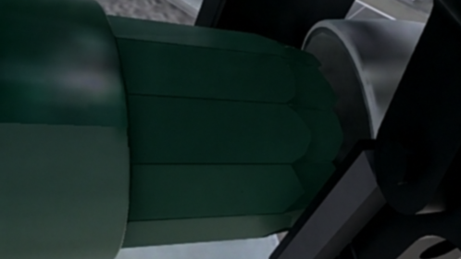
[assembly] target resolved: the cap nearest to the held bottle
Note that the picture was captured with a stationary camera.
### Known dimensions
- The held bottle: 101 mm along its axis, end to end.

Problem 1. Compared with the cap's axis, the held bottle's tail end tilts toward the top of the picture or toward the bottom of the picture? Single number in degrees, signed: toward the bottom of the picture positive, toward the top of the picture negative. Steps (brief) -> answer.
Leading end at (301, 139)
30 mm back along its center line: (108, 135)
If it were straight, that would be at (108, 164)
The difference has a component of 29.3 px toward the top of the picture
At about 6.96 px/mm, that's 29.3 / 6.96 = 4.2 mm
Its tail end leans asin(4.2 / 30) = 8° that way, so its leading end points toward the bottom of the picture
Answer: -8

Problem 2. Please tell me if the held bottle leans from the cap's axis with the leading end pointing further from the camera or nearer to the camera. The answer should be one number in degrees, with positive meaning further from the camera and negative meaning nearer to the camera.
+9
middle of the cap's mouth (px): (333, 135)
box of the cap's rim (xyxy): [299, 33, 374, 228]
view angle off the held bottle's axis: 64 degrees
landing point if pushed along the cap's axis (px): (333, 135)
